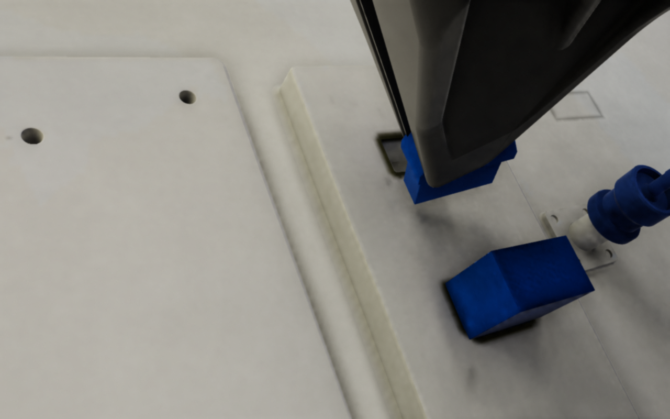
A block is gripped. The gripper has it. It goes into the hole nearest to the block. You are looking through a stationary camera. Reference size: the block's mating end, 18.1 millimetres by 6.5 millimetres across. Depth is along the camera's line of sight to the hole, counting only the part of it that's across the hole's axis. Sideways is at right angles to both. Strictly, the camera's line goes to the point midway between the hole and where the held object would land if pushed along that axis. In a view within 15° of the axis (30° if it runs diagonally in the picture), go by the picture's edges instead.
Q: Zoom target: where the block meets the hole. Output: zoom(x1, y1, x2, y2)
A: zoom(330, 110, 530, 310)
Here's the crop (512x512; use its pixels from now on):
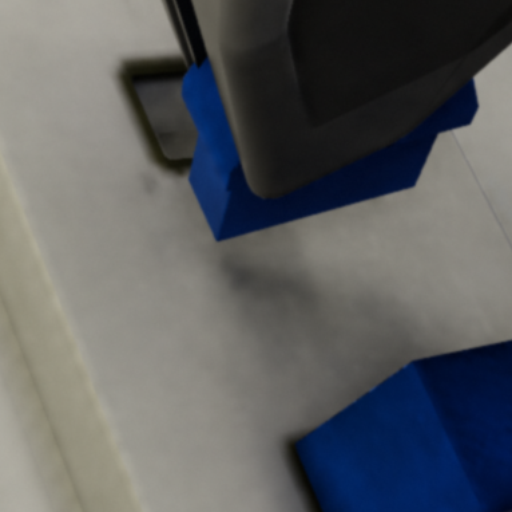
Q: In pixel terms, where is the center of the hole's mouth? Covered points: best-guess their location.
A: [239, 107]
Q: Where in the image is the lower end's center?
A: [302, 182]
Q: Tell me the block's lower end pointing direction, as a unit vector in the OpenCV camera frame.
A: [-0.04, 0.53, 0.85]
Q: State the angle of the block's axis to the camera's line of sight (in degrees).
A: 36.7°
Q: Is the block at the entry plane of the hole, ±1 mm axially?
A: No
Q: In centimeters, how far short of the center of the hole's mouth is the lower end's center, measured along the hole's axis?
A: 0.79 cm
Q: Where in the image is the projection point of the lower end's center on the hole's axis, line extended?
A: [286, 57]
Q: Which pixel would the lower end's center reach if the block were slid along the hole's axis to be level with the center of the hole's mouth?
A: [251, 230]
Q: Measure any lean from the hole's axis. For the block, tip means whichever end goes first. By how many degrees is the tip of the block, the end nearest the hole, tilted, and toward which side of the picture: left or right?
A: 17.1° to the right
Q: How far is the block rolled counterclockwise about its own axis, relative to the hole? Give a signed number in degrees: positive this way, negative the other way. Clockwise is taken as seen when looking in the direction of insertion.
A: -2.8
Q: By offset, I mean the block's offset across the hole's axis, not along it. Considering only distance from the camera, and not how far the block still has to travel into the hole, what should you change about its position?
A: Move it farther from the camera
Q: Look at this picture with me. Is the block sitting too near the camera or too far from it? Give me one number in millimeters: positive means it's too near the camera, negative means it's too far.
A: +9.9 mm
